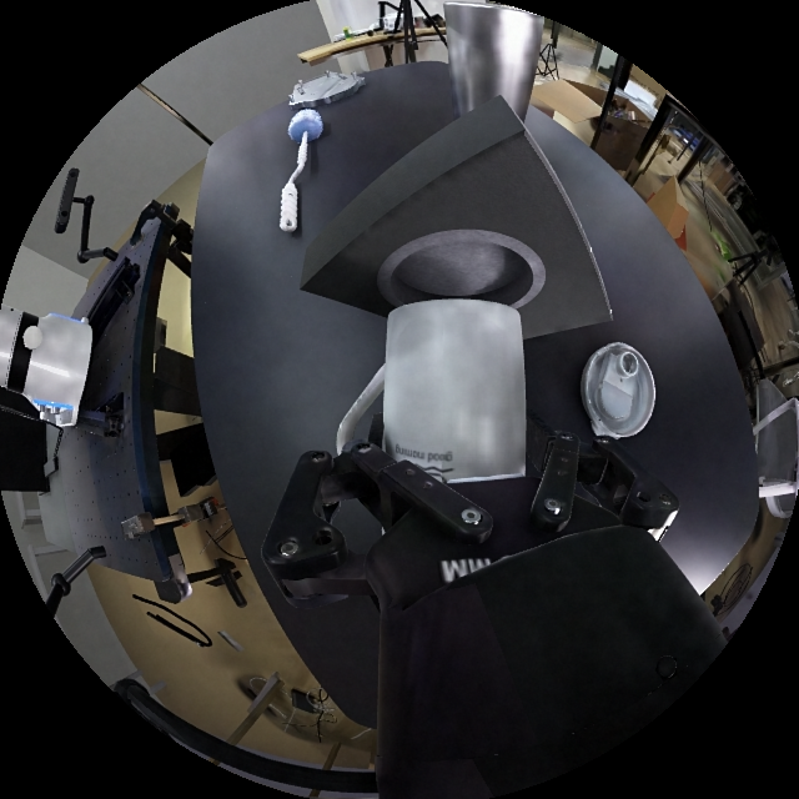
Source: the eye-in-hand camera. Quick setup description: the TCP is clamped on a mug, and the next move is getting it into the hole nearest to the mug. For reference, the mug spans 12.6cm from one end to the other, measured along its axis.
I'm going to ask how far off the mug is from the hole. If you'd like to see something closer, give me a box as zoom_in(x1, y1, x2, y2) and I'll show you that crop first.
zoom_in(270, 170, 640, 540)
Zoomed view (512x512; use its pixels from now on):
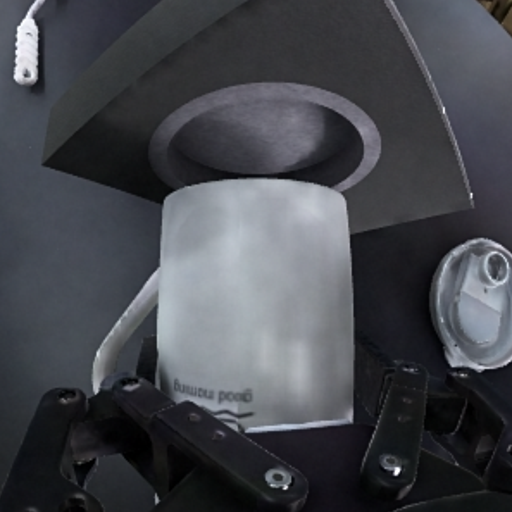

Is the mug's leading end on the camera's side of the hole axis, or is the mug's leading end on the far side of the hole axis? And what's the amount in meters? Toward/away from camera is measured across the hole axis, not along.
0.0119 m to the far side

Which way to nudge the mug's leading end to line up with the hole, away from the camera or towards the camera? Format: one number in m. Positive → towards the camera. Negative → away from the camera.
0.0119

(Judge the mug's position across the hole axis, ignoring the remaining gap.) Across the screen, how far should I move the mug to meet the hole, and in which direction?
5.9 mm to the right

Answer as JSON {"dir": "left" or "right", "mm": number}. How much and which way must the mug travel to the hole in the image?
{"dir": "right", "mm": 5.9}

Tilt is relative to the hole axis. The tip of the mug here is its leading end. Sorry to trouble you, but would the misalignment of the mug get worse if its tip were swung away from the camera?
No

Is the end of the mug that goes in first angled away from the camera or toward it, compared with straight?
toward

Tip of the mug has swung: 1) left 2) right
2

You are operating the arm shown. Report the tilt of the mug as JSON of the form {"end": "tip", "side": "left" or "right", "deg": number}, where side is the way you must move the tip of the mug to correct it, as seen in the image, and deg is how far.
{"end": "tip", "side": "left", "deg": 2}
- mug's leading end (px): [255, 198]
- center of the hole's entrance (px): [267, 160]
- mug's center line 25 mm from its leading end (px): [257, 262]
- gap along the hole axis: 0.0099 m
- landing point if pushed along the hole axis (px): [253, 176]
